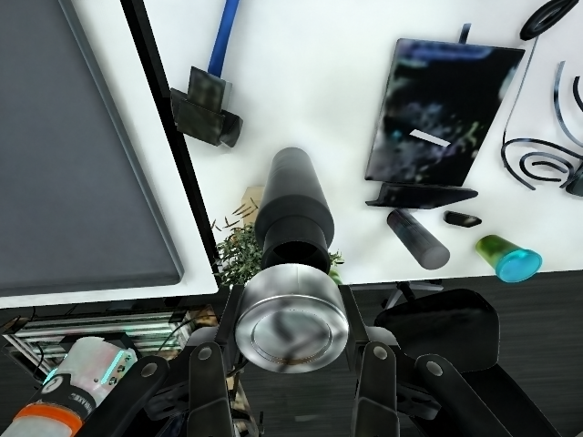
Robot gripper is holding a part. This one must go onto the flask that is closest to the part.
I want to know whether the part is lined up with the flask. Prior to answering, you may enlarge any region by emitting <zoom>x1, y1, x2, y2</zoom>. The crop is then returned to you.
<zoom>210, 190, 410, 390</zoom>
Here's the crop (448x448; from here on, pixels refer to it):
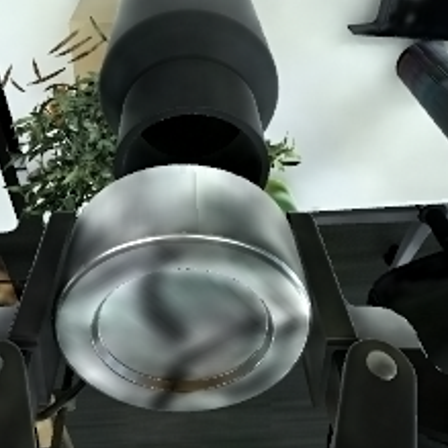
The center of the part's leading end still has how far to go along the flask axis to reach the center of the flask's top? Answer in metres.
0.031 m
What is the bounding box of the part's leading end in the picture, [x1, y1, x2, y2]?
[70, 162, 292, 328]
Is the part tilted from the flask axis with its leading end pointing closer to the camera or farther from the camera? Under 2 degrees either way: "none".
Farther
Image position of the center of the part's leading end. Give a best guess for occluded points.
(181, 253)
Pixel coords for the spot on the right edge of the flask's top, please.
(271, 170)
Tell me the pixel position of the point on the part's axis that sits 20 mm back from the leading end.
(182, 324)
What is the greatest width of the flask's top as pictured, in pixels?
158 px
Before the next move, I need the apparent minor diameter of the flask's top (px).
121 px
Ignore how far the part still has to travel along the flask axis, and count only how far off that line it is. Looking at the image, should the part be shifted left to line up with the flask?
No
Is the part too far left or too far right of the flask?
left
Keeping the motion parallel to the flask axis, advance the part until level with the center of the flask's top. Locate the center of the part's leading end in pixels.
(181, 172)
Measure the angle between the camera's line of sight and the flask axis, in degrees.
40.9 degrees
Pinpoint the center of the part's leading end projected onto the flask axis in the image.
(194, 253)
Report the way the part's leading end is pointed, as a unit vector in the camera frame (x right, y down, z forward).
[-0.01, -0.42, 0.91]
